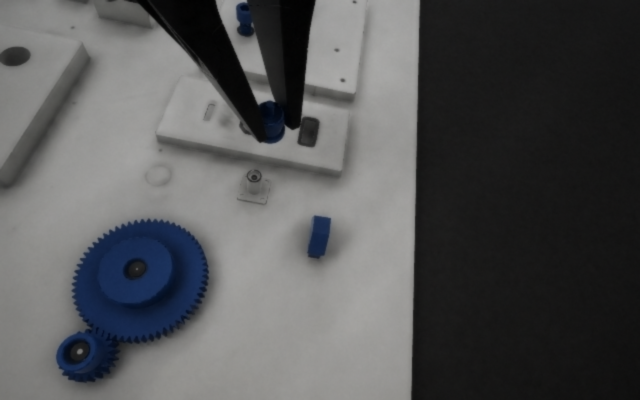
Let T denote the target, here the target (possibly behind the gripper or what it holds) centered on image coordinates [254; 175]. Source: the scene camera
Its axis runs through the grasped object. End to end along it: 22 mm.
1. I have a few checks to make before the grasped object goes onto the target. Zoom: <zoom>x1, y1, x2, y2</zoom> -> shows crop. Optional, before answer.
<zoom>190, 60, 340, 210</zoom>
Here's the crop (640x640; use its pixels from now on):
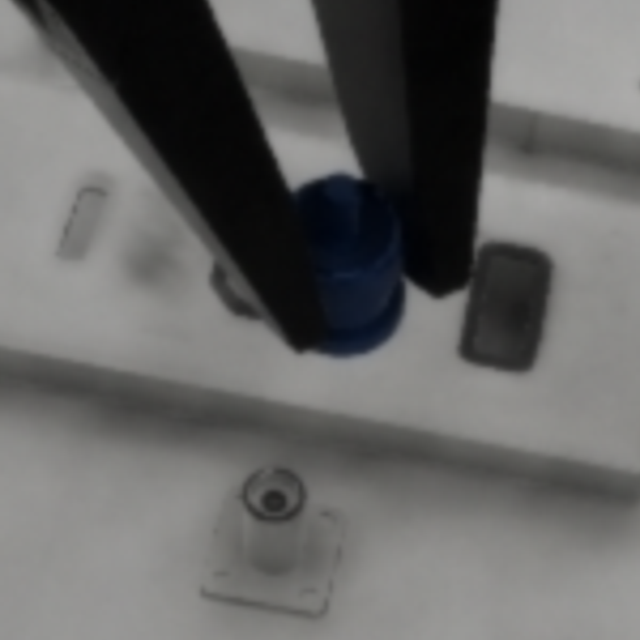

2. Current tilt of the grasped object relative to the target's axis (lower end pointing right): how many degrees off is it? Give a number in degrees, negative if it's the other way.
1

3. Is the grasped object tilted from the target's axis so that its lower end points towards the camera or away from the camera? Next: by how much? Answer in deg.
6 degrees away

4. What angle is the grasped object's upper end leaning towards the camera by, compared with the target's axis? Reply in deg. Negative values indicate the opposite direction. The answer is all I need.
6

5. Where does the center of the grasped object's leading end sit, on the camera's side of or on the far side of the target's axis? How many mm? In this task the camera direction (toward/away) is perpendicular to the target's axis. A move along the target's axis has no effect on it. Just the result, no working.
1 mm to the far side

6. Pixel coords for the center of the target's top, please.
(273, 493)

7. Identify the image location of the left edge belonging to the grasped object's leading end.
(275, 302)

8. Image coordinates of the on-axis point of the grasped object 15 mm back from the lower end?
(340, 227)

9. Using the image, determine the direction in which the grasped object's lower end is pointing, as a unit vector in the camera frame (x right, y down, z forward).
[-0.12, 0.36, 0.92]

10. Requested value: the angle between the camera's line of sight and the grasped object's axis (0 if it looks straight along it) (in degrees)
32

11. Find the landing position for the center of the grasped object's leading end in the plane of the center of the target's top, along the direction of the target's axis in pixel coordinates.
(332, 490)

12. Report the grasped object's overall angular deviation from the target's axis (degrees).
6
